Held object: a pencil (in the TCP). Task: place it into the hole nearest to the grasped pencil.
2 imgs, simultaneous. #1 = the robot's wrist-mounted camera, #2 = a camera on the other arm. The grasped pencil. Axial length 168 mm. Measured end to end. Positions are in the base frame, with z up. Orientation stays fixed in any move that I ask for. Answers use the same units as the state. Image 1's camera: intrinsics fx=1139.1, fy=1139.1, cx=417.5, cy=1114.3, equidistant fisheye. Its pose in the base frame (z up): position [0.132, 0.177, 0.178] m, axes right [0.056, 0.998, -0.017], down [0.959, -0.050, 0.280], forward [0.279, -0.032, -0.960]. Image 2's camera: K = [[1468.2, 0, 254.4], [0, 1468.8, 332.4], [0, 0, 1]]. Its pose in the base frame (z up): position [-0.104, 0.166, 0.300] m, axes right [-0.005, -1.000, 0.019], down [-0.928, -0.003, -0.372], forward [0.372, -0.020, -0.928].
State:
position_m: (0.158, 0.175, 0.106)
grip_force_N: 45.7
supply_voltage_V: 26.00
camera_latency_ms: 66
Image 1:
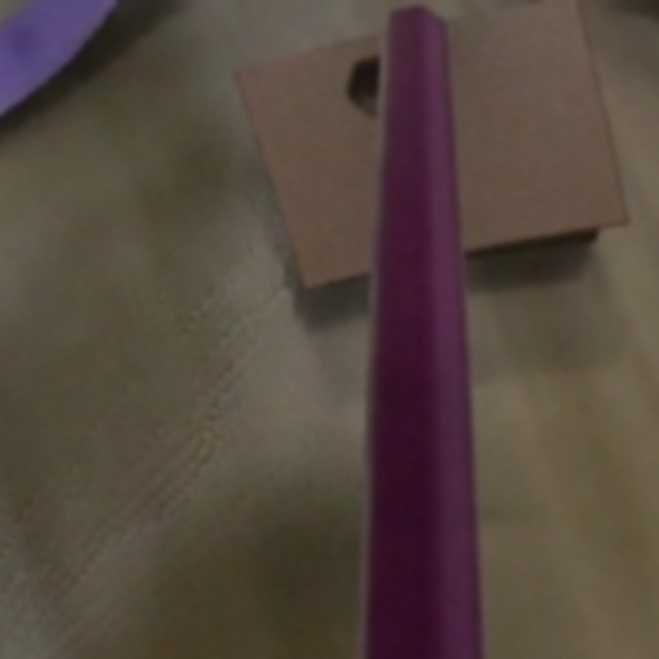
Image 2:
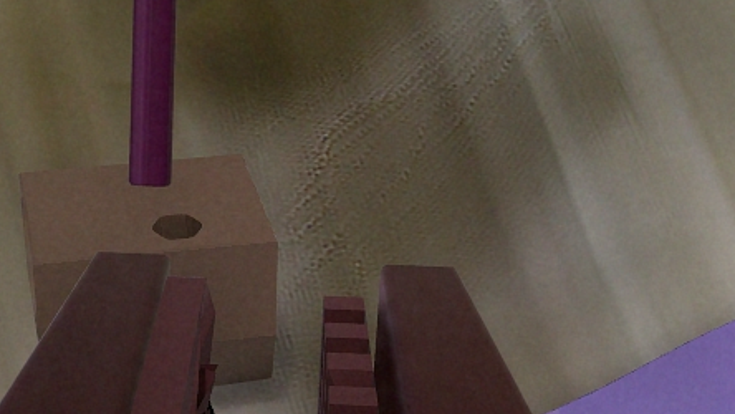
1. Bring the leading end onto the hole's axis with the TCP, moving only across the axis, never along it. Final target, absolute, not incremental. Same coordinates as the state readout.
(0.164, 0.170, 0.102)
